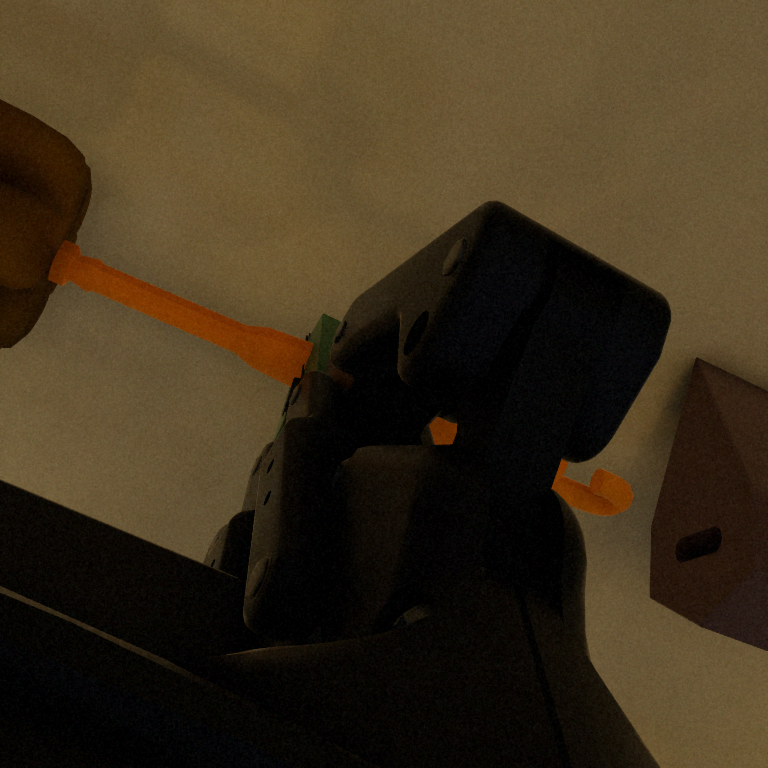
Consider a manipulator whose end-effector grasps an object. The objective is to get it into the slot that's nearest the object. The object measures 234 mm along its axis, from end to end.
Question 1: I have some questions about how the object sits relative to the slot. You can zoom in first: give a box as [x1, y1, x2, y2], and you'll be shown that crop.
[480, 410, 760, 690]
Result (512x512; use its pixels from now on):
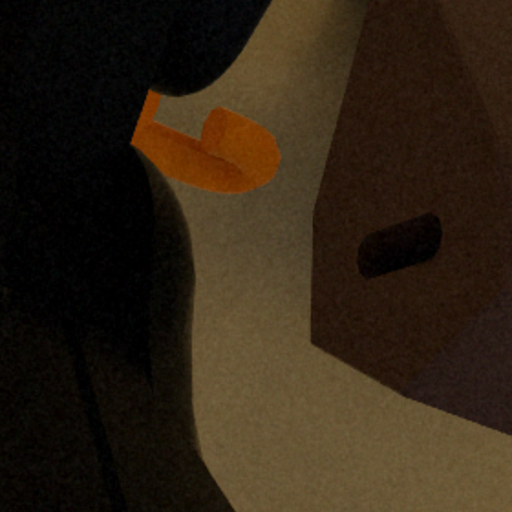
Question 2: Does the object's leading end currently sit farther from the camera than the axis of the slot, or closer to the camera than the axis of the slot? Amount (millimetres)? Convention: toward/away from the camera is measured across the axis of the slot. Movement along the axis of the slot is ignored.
Closer, 1.6 mm
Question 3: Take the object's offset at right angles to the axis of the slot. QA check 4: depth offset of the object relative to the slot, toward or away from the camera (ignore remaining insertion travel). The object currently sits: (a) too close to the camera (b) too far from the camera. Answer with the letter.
a
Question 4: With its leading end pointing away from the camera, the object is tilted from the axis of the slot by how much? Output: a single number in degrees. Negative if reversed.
1
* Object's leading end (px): (265,174)
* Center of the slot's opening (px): (398,246)
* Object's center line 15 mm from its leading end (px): (182,138)
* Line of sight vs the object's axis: 55°
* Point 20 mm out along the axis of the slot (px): (291,204)
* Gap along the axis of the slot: 27.1 mm
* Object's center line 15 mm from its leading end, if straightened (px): (180,139)
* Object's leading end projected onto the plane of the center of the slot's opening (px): (411,232)
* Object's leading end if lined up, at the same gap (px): (253,188)
